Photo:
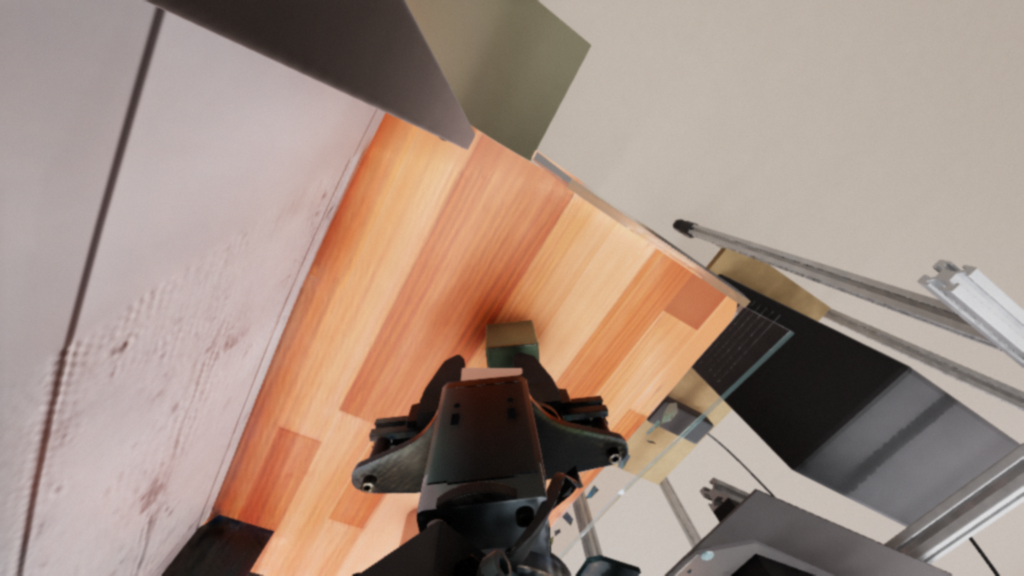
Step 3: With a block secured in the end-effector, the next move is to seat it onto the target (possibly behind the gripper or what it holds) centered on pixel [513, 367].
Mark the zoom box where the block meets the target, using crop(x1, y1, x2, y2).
crop(360, 290, 550, 480)
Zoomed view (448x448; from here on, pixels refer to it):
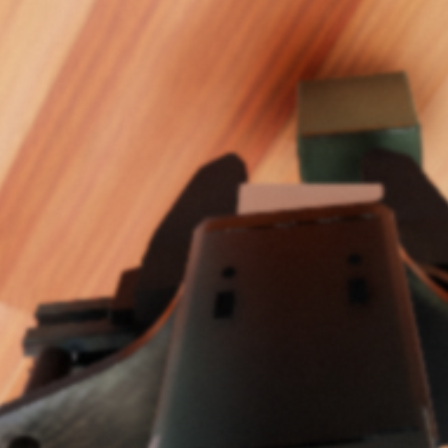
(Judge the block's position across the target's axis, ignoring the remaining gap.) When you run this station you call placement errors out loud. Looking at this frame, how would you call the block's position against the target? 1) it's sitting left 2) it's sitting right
1
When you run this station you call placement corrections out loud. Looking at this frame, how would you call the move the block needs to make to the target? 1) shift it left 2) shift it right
2
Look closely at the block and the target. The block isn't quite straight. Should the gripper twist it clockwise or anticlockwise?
anticlockwise
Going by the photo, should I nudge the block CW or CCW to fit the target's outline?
Nudge it 8° CCW.
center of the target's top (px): (362, 183)
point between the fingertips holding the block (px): (307, 188)
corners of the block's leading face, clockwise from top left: (239, 180), (382, 181), (372, 292), (238, 292)
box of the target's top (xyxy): [294, 124, 427, 239]
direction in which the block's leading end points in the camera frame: [-0.07, -0.37, 0.93]
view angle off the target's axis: 35°
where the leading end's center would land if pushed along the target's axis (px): (308, 185)
